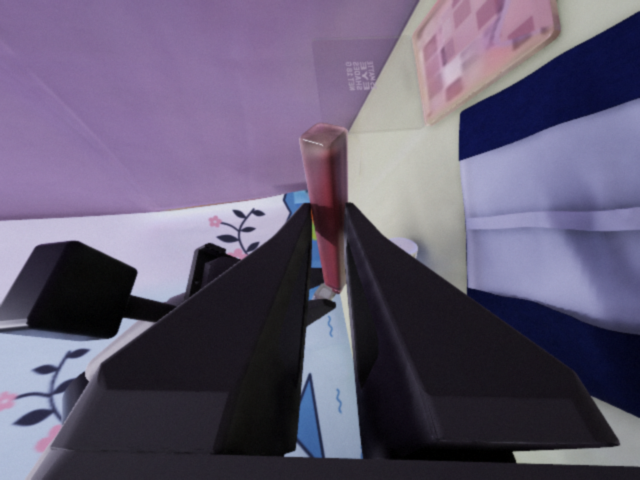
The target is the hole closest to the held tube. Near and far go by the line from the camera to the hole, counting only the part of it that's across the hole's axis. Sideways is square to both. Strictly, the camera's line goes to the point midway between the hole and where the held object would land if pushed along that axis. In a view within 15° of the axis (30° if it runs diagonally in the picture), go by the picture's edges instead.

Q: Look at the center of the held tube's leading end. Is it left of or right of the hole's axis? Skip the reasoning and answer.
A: right
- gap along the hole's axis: 3 mm
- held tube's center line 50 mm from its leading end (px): [332, 243]
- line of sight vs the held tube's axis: 26°
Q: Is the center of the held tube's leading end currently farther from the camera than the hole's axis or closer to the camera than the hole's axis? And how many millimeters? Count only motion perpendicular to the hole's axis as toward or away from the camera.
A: farther, 6 mm
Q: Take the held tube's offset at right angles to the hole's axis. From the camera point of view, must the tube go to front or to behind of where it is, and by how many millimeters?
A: To front, 6 mm
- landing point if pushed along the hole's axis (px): [336, 290]
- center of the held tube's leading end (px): [337, 289]
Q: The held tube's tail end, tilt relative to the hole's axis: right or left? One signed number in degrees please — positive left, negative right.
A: 16
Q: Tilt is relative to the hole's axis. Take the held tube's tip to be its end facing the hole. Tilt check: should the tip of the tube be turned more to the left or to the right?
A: left
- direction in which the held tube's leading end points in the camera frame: [0.10, 0.62, 0.78]
